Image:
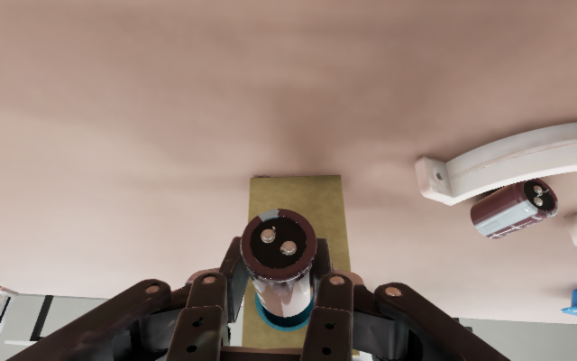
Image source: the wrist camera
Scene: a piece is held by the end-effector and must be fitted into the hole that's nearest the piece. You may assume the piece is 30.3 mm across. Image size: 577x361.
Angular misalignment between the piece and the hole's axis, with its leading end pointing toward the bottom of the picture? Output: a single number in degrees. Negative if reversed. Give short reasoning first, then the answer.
Leading end at (285, 287)
50 mm back along its center line: (279, 251)
If it were straight, that would be at (278, 262)
The difference has a component of 11.8 px toward the top of the picture
At about 2.38 px/mm, that's 11.8 / 2.38 = 5.0 mm
Its tail end leans asin(5.0 / 50) = 6° that way, so its leading end points toward the bottom of the picture
=> +6
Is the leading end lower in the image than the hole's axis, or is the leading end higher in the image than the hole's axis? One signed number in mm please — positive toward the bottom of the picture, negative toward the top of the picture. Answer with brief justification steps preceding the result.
Leading end at (285, 287), hole at (287, 296)
Gap along the axis ≈ 13.1 mm
Pushed straight in, it lands at (287, 292)
Its miss has a component of 3.5 px toward the top of the picture
Scale that way ≈ 1.81 px/mm
Offset = 3.5 / 1.81 = 1.9 mm
=> -1.9
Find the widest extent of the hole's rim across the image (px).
60
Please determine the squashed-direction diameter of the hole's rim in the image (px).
57
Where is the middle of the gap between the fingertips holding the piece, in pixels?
(284, 257)
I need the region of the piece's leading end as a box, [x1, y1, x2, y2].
[257, 261, 313, 317]
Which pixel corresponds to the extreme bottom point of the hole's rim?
(287, 327)
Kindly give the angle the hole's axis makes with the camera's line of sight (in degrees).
10
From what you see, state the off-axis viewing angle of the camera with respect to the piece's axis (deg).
17
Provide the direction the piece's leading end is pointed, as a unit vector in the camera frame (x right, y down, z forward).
[0.04, 0.57, 0.82]
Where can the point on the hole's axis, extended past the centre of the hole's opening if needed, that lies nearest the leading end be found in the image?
(285, 291)
